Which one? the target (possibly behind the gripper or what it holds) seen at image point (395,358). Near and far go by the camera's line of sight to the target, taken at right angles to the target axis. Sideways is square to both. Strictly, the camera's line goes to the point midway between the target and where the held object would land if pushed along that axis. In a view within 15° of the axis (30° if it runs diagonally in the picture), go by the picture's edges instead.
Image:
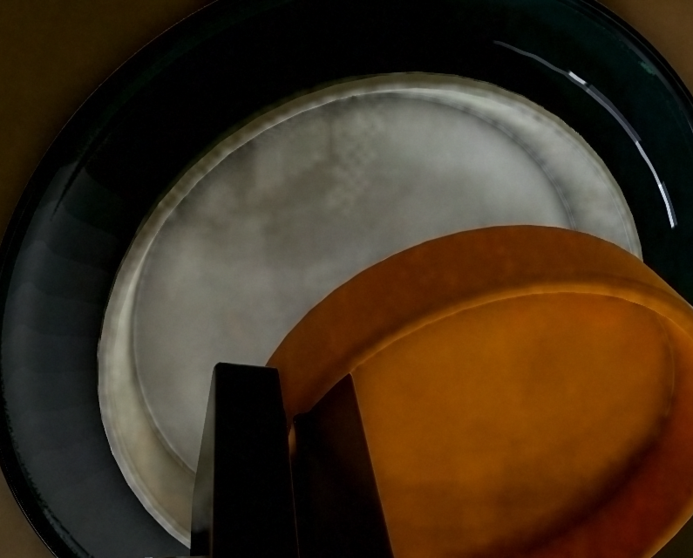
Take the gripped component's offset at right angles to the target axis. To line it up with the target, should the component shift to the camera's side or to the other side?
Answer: the other side
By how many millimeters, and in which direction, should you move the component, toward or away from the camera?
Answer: 9.9 mm away from the camera
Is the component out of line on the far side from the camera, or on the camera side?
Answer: On the camera side, 9.9 mm.
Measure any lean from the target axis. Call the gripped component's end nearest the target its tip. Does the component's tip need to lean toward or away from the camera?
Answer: It needs to lean away from the camera.
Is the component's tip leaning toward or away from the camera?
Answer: It's leaning toward the camera.
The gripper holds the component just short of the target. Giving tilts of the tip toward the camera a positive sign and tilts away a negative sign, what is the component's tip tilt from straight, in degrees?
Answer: +8.3°
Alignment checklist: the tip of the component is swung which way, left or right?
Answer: right
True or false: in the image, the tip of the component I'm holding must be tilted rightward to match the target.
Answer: False
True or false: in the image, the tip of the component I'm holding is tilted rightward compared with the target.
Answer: True
